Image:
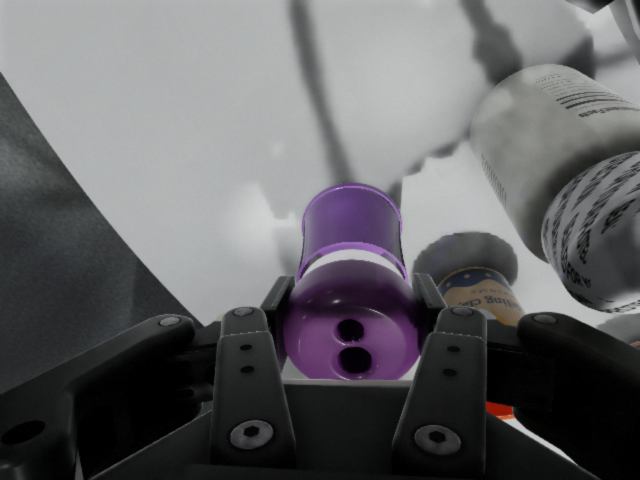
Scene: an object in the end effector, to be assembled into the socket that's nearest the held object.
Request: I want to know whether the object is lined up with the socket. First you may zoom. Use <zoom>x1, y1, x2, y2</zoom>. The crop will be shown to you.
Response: <zoom>250, 190, 450, 390</zoom>
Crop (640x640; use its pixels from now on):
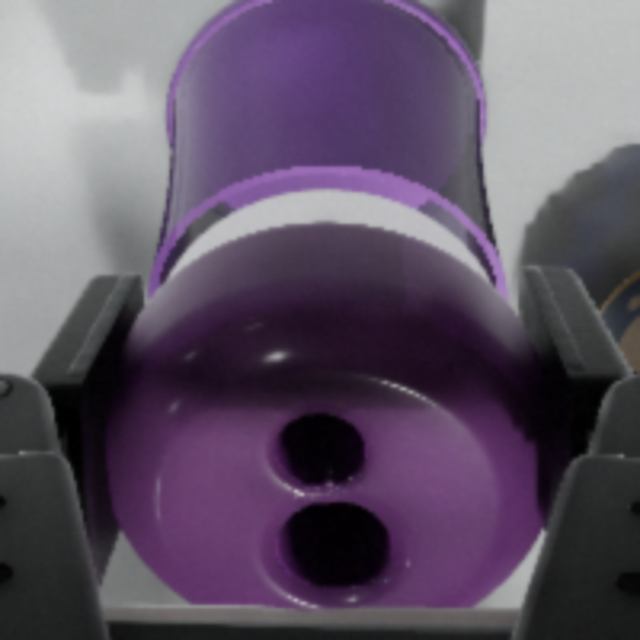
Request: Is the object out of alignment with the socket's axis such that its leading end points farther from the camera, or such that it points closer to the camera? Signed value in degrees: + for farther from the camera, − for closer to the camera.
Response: 9
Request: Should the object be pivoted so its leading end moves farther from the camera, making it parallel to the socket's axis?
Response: No
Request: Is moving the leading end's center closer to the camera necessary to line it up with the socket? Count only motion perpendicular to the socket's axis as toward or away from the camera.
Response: No
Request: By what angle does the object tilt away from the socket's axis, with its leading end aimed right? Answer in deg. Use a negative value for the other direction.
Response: 0
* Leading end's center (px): [327, 341]
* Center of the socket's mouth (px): [326, 309]
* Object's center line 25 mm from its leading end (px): [326, 487]
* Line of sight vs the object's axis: 35°
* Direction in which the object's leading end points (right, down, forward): [0.07, -0.46, 0.89]
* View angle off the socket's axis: 42°
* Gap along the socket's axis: 8.2 mm
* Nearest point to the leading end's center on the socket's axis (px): [326, 357]
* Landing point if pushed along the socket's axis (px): [327, 293]
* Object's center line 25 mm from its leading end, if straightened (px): [329, 514]
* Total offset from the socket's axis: 2.5 mm
